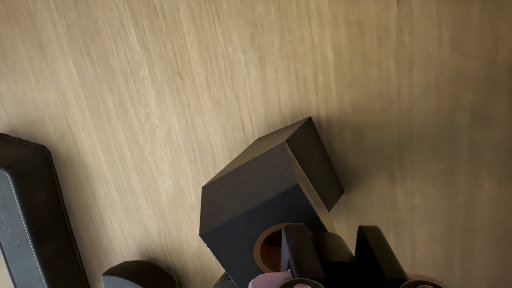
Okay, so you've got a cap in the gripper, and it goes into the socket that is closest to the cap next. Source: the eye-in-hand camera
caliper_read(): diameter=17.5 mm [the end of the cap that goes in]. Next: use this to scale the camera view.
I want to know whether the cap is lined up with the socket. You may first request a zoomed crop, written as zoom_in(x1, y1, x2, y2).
zoom_in(190, 98, 380, 288)
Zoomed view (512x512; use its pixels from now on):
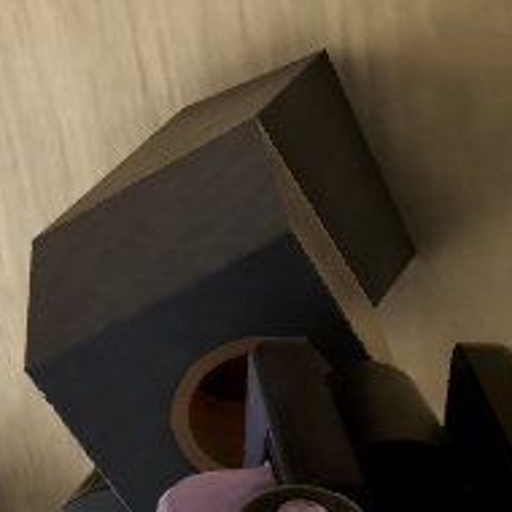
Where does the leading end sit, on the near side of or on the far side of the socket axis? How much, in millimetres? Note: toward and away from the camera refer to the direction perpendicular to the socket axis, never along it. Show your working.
Leading end at [363, 417], socket at [259, 412]
Gap along the axis ≈ 7.8 mm
Pushed straight in, it lands at [352, 382]
Its miss has a component of 6.0 px to the near side
Scale that way ≈ 6.62 px/mm
Offset = 6.0 / 6.62 = 0.9 mm
=> 0.9 mm to the near side
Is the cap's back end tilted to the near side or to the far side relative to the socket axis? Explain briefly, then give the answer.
If it were straight, the cap would be seen about 36° from end-on
It's seen about 29° from end-on
Its back end leans 36 - 29 = 7° to the near side, so its leading end points to the far side
=> near side
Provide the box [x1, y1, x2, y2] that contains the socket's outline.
[187, 351, 330, 472]
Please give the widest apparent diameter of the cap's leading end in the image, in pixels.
128
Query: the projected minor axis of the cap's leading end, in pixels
114
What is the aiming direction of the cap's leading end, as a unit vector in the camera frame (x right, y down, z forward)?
[-0.04, -0.28, 0.96]
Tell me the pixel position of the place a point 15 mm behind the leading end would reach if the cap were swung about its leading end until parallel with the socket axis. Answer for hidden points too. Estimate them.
[388, 493]
